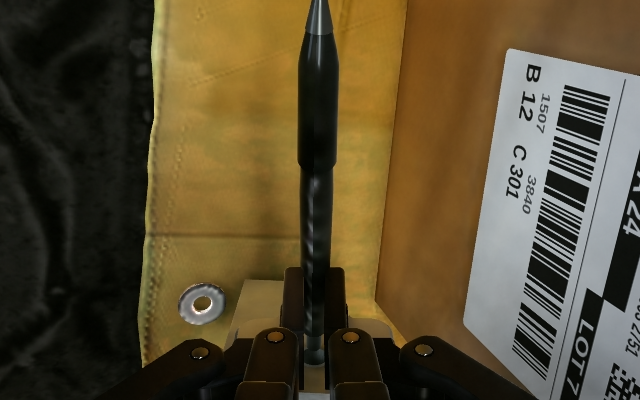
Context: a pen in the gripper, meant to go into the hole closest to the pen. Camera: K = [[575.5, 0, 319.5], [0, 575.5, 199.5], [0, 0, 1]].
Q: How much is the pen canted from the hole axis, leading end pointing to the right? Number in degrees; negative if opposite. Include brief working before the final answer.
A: Leading end at (313, 344)
50 mm back along its center line: (315, 262)
If it were straight, that would be at (317, 228)
The difference has a component of 1.0 px to the left
At about 2.9 px/mm, that's 1.0 / 2.9 = 0.3 mm
Its rear end leans asin(0.3 / 50) = 0° that way
Answer: 0
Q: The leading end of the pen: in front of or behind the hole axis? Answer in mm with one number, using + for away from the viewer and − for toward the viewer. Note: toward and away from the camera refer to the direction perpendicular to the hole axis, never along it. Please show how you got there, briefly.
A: Leading end at (313, 344), hole at (314, 356)
Gap along the axis ≈ 2.5 mm
Pushed straight in, it lands at (313, 349)
Its miss has a component of 6.7 px away from the viewer
Scale that way ≈ 1.6 px/mm
Offset = 6.7 / 1.6 = 4.2 mm
Answer: 4.2
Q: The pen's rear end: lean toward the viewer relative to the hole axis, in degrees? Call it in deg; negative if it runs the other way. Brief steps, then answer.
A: If it were straight, the pen would be seen about 54° from end-on
It's seen about 32° from end-on
Its rear end leans 54 - 32 = 22° toward the viewer, so its leading end points away from the viewer
Answer: 22
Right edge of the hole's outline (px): (327, 356)
